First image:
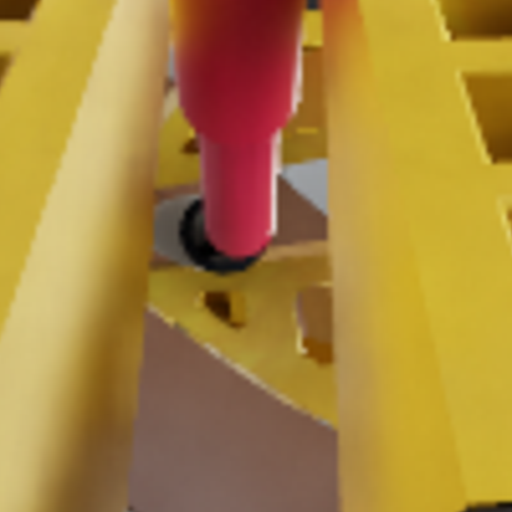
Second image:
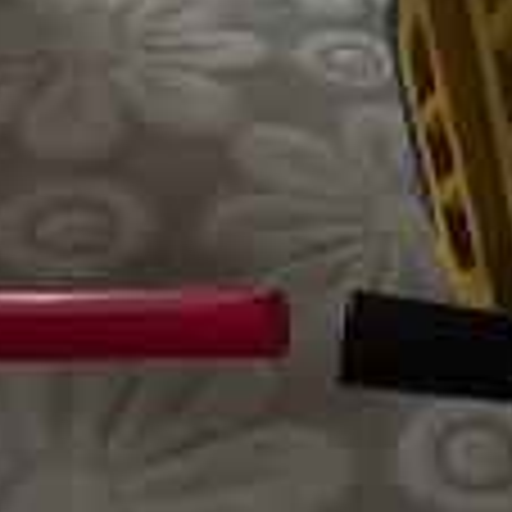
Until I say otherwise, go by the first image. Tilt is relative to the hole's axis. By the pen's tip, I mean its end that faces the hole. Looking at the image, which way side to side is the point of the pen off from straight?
Right
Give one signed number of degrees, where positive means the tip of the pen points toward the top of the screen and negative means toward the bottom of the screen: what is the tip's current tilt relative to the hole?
-20
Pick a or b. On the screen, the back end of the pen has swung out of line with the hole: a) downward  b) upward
b
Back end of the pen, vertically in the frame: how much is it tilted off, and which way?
20°, up
